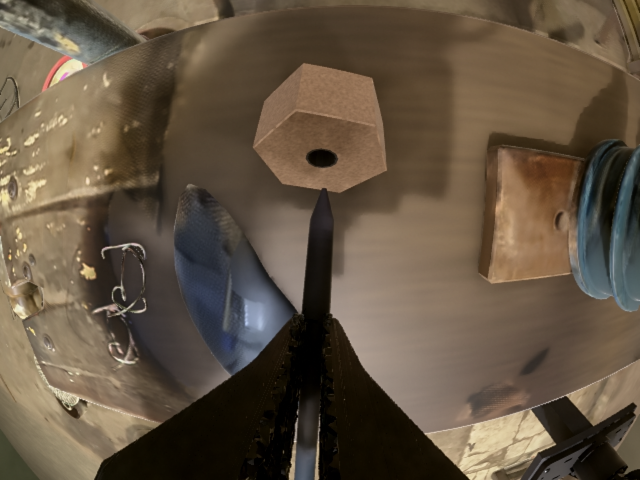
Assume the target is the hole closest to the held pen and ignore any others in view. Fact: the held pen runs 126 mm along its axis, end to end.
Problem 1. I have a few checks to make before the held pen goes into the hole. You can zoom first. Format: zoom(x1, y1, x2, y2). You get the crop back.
zoom(220, 110, 400, 290)
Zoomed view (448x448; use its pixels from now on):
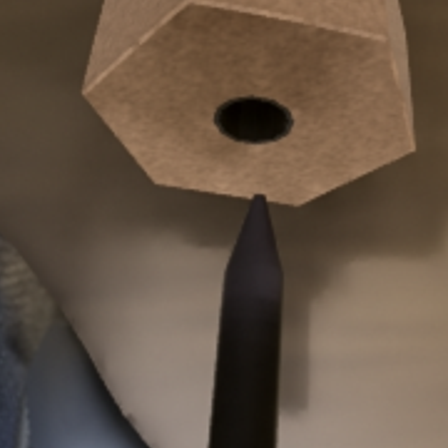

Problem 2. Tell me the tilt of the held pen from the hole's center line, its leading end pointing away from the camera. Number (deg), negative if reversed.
-8

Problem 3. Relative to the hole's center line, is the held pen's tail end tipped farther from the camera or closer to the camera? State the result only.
Farther

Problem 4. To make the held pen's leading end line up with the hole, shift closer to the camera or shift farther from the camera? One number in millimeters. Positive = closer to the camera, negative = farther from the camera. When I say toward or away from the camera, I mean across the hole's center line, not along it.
0

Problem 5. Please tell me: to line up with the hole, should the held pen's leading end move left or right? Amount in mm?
Left, 2 mm

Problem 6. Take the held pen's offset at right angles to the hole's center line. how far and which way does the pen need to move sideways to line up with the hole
2 mm left
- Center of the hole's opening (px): x=253, y=121
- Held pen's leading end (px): x=259, y=196
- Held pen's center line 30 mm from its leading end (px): x=245, y=394
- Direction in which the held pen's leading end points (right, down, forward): [0.07, -0.97, 0.24]
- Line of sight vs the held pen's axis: 66°
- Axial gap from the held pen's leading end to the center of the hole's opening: 14 mm
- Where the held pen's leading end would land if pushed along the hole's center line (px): x=264, y=122
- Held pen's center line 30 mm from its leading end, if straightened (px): x=247, y=388
